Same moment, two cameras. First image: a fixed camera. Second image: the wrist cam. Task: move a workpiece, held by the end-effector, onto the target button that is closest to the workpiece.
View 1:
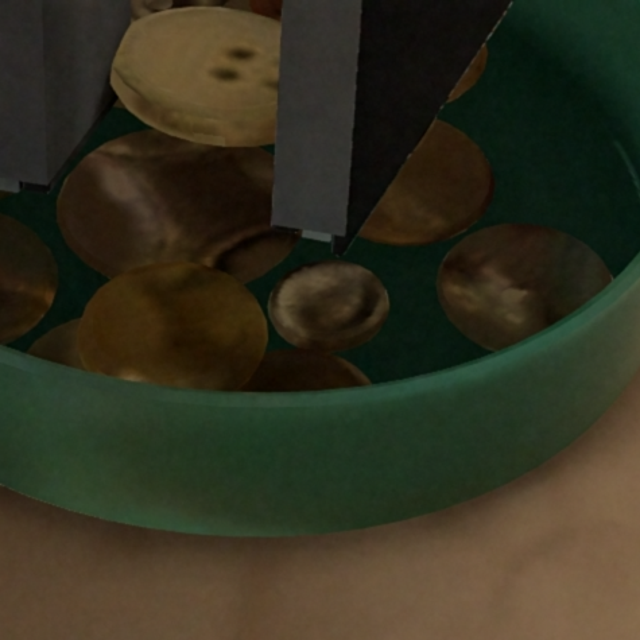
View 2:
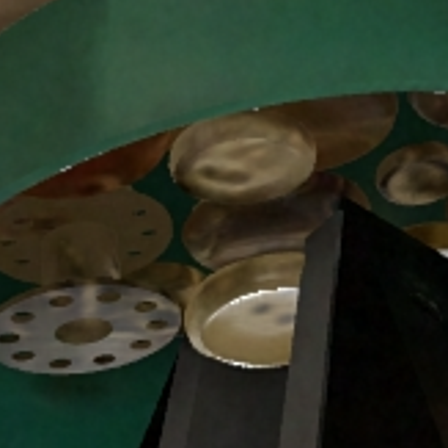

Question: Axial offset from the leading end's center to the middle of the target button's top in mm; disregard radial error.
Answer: 9.9 mm
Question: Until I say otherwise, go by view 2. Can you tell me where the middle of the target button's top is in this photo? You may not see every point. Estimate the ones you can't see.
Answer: [278, 233]
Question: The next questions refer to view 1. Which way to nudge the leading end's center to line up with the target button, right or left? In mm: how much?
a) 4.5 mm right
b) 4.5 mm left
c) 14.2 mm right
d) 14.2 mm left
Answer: b
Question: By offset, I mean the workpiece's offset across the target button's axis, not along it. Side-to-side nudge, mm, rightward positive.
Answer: -4.5 mm
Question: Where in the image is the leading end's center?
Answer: [224, 94]
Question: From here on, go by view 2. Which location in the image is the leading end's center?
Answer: [275, 293]
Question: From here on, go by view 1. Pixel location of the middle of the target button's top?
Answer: [182, 199]
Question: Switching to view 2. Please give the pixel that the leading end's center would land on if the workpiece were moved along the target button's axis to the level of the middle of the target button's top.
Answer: [263, 211]
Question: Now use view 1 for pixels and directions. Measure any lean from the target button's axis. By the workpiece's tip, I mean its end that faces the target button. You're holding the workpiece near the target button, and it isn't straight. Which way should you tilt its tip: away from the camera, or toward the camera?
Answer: away
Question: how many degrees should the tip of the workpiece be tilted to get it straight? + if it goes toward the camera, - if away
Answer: -5.7°
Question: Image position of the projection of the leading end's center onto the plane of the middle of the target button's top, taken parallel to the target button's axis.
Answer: [229, 173]
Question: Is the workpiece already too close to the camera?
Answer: No
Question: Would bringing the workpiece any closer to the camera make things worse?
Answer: No
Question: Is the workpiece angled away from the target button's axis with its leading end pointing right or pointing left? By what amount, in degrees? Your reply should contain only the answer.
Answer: Left, 1.7 degrees
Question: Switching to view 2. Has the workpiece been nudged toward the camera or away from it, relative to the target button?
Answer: Toward it
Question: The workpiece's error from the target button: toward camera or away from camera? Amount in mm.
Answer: Toward camera, 5.7 mm.
